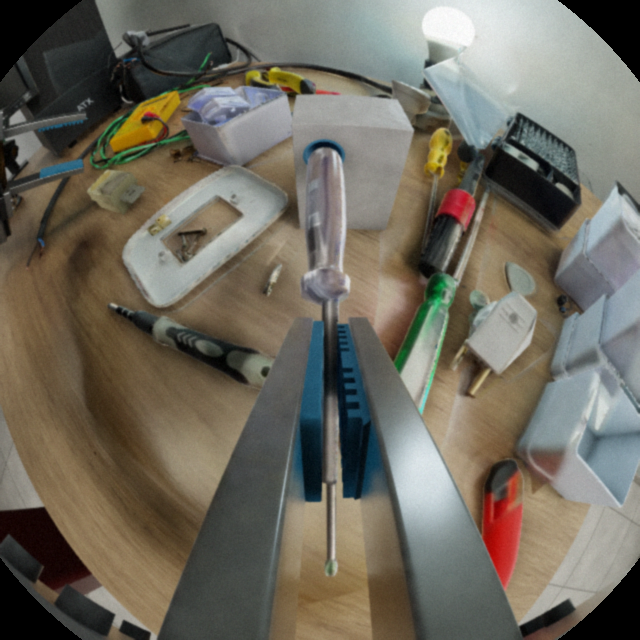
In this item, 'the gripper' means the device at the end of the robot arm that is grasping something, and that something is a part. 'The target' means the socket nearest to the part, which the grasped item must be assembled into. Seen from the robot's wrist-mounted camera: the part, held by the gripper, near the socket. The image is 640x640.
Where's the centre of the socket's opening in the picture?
(324, 156)

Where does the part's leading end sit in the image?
(324, 157)

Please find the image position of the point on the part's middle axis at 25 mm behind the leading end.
(325, 188)

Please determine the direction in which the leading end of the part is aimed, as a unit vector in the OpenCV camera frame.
[0.00, -0.93, 0.36]

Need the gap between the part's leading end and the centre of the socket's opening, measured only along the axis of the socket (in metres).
0.007

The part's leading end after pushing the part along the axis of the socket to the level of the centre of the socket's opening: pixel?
(324, 150)

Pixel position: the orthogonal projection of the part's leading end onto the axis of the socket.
(324, 163)

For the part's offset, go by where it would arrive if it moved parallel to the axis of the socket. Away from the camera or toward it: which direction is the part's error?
Toward the camera.
